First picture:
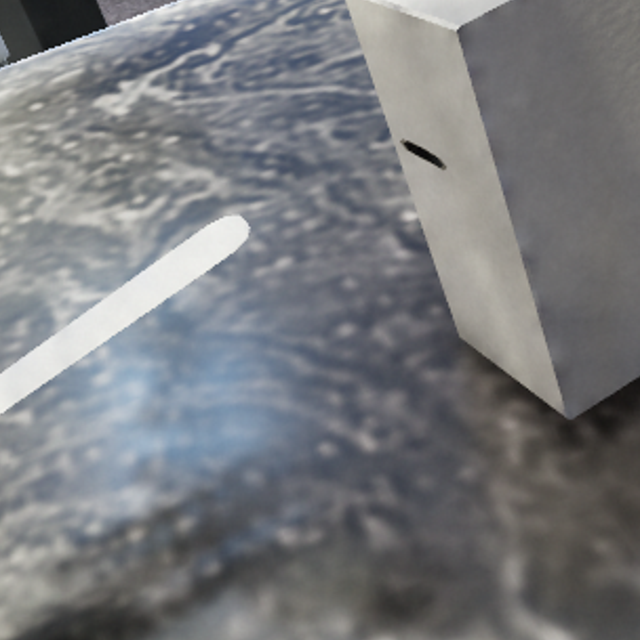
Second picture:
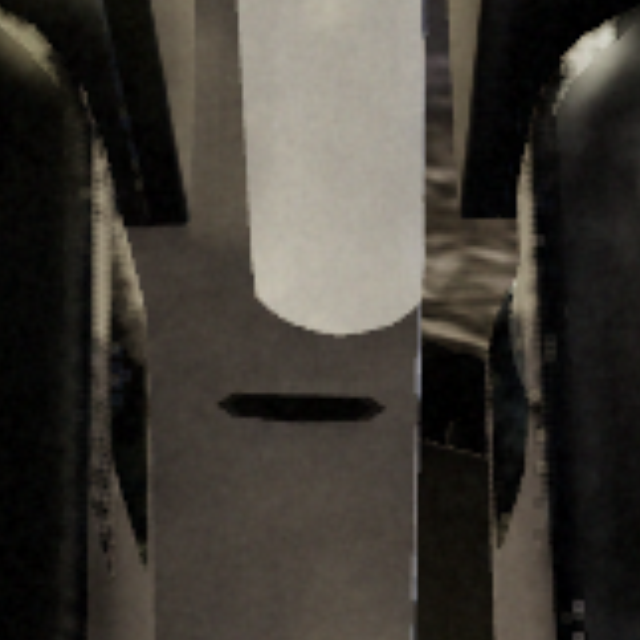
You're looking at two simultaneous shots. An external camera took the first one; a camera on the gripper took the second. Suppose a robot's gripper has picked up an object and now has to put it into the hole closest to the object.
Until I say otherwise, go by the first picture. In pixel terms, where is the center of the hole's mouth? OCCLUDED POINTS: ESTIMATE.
(422, 153)
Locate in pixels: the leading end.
(243, 220)
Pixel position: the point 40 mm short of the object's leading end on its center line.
(39, 368)
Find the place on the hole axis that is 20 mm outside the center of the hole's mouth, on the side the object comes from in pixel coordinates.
(320, 209)
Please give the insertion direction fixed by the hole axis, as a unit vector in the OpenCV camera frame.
[0.84, -0.49, 0.23]
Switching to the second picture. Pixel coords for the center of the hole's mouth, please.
(300, 408)
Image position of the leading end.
(341, 326)
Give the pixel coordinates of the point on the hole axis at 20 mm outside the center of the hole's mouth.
(288, 342)
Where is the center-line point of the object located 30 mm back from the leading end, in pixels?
(323, 119)
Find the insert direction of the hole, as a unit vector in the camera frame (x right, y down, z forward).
[0.06, 0.40, 0.92]
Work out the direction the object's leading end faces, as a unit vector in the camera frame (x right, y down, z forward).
[0.06, 0.52, 0.85]
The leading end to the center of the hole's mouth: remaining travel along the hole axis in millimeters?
31.4 mm
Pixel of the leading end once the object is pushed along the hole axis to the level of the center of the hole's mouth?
(353, 434)
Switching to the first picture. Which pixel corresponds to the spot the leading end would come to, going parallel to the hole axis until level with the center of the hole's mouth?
(403, 133)
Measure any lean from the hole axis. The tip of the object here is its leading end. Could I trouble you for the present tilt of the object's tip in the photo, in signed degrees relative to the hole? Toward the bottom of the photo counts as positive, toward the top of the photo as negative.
-7.1°
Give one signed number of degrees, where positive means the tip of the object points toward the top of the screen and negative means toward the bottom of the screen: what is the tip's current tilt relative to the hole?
7.1
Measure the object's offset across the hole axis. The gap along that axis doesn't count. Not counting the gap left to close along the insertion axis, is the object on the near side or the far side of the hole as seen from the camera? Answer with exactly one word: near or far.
far
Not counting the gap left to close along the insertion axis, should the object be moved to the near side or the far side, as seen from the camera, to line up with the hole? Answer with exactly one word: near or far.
near
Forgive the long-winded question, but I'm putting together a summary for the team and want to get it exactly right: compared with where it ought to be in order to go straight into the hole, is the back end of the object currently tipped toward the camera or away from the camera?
Away
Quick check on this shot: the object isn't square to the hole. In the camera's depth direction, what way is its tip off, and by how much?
Toward the camera, 3.1°
